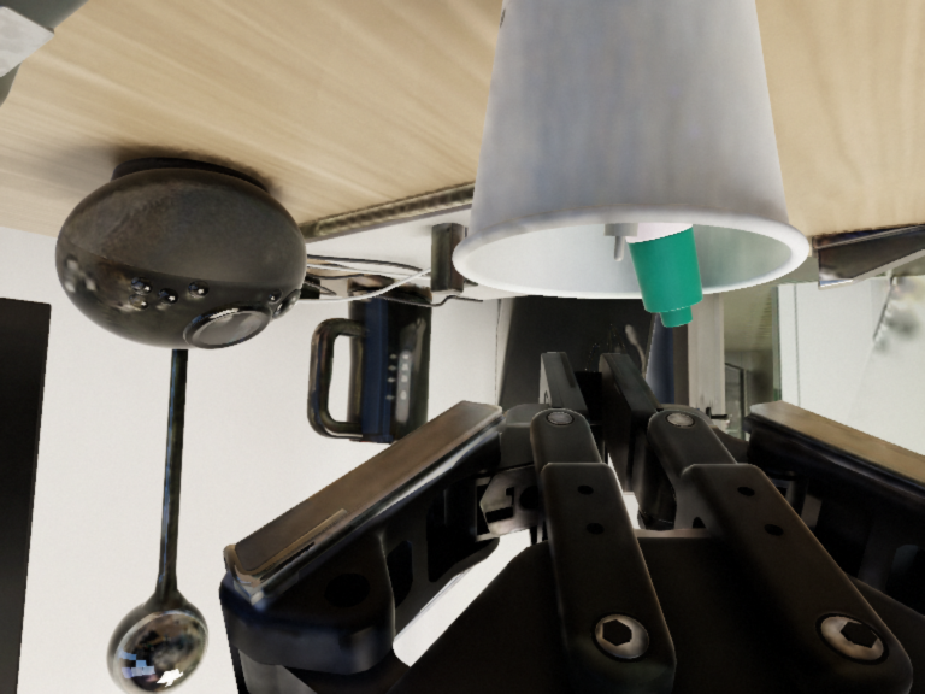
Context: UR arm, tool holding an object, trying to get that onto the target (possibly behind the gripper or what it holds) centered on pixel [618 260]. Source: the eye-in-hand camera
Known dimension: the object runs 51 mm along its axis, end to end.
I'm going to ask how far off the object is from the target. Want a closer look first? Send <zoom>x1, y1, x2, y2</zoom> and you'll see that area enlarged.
<zoom>480, 240, 660, 420</zoom>
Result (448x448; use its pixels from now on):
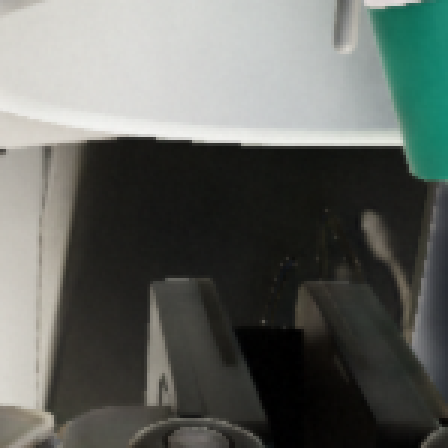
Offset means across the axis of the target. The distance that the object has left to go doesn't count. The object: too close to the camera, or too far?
Too far
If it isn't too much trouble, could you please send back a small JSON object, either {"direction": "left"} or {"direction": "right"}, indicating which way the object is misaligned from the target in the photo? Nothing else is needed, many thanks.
{"direction": "left"}
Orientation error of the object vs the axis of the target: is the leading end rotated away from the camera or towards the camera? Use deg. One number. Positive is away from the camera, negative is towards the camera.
0
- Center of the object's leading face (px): (252, 329)
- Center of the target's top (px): (344, 51)
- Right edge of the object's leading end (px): (309, 329)
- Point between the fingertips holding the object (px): (252, 357)
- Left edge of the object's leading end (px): (196, 329)
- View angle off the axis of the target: 77°
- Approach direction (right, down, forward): [0.02, -1.00, 0.09]
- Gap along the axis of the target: 31 mm
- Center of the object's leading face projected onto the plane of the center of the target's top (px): (253, 59)
